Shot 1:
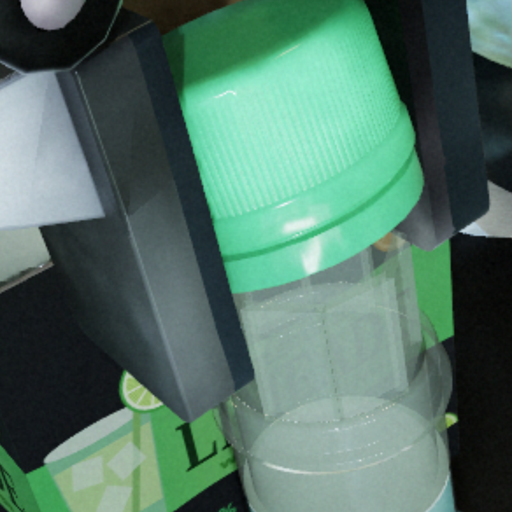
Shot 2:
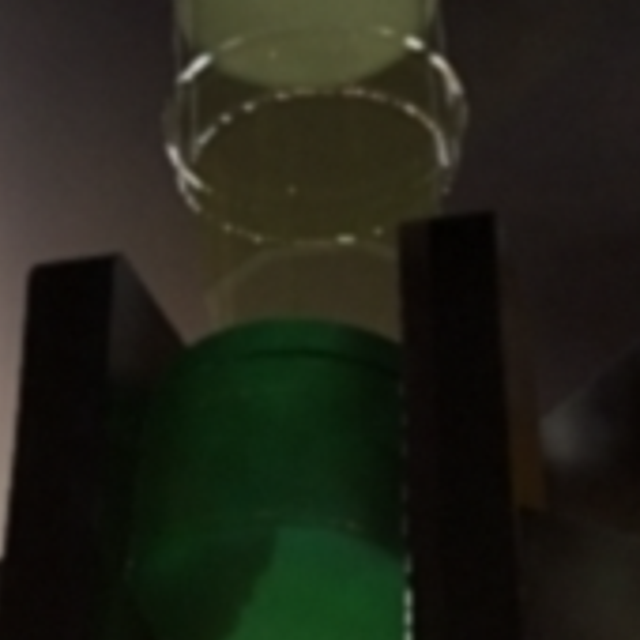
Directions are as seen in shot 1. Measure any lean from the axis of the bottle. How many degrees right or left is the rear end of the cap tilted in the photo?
10.0° left.

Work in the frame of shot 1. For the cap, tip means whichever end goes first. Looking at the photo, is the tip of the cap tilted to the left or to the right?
To the right.

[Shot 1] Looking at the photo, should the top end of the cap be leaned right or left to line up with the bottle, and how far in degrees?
Right, 10.0°

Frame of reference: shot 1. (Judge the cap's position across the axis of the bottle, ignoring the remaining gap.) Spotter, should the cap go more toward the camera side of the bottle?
No

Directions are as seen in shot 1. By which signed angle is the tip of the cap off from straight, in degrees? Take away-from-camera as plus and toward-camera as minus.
-10.3°

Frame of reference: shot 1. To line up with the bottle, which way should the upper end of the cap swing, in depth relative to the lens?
Toward the lens

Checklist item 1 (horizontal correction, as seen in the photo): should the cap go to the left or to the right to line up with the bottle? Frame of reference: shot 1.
Right

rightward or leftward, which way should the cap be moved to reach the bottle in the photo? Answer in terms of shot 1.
rightward

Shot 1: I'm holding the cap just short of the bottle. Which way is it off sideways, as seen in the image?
Left.
